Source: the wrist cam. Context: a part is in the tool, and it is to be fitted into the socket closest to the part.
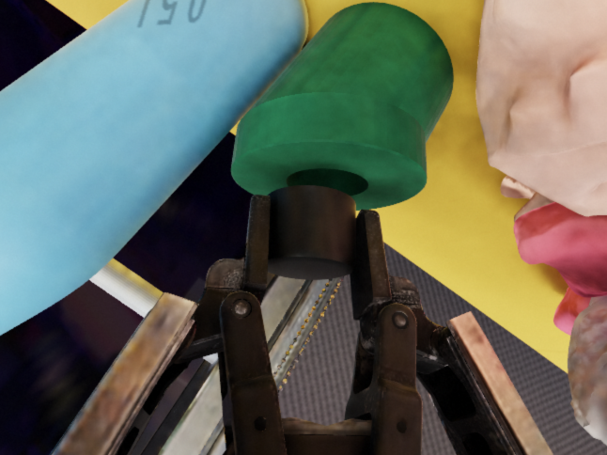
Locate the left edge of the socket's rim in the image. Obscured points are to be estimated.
(286, 182)
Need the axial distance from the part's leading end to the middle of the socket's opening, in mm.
15.6 mm
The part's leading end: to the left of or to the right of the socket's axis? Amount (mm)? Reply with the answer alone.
left, 6.9 mm
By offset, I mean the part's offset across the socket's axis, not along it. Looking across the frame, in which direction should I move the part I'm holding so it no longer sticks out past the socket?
To the right.
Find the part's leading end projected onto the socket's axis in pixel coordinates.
(325, 216)
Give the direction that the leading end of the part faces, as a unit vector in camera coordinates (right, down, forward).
[0.05, -0.91, 0.41]
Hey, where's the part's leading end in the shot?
(310, 204)
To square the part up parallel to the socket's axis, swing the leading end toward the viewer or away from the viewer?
toward
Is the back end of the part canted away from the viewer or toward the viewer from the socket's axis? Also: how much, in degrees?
toward, 5 degrees
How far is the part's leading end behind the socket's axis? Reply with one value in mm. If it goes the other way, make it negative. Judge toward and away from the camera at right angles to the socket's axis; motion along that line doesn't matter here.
-16.9
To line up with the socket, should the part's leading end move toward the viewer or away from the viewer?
away
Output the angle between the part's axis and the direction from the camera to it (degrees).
67 degrees
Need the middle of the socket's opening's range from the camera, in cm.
17.7 cm
